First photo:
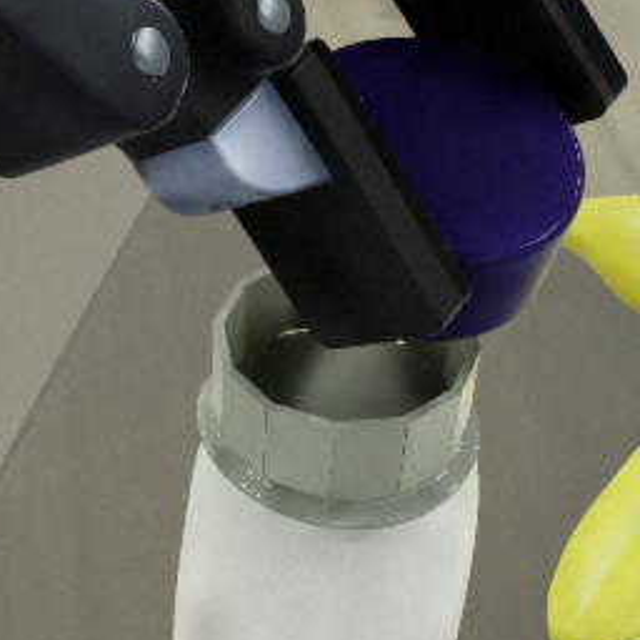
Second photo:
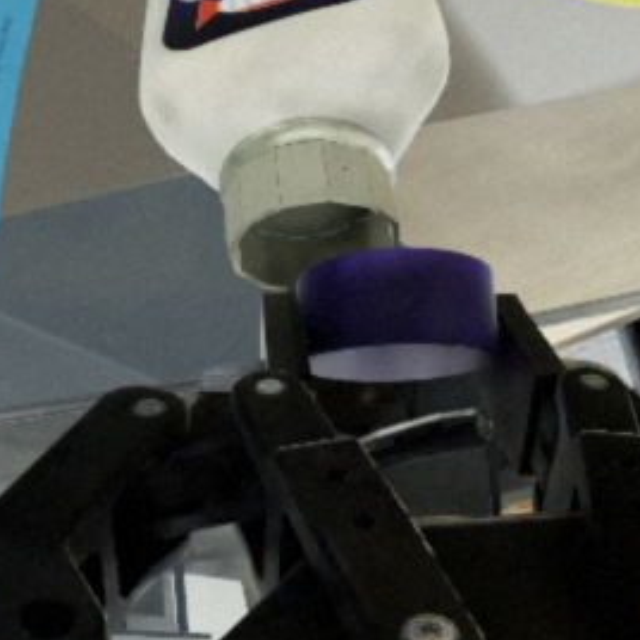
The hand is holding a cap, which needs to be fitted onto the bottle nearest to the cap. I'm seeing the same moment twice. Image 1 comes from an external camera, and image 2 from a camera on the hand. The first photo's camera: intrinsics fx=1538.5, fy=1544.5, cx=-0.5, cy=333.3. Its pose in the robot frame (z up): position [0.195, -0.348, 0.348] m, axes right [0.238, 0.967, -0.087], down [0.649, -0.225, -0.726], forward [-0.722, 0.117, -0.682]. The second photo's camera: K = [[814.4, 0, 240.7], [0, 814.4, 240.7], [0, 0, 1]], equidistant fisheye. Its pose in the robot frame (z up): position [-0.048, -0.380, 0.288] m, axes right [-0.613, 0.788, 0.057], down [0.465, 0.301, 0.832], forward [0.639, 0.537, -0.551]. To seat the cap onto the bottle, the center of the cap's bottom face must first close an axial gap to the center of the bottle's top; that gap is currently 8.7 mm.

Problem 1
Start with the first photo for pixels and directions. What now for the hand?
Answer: Swing the cap's tail end 11° left and 10° farther from the camera, pivoting on its leading end. Move the cap 0.0054 m left and 0.0141 m closer to the camera. Then slide it straight on.
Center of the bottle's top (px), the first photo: (345, 334)
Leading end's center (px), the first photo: (397, 224)
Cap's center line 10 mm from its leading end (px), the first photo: (417, 178)
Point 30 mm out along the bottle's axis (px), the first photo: (361, 160)
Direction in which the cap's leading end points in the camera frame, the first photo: [-0.07, 0.57, 0.82]
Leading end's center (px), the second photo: (393, 279)
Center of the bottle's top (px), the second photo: (315, 249)
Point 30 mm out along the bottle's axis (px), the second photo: (331, 382)
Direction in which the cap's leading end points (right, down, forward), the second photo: [0.01, -0.94, 0.33]
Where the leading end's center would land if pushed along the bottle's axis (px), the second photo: (387, 243)
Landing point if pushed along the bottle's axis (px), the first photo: (391, 271)

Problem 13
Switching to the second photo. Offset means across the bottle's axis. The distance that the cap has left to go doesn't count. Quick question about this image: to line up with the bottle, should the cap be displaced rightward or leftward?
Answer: It should be displaced leftward.
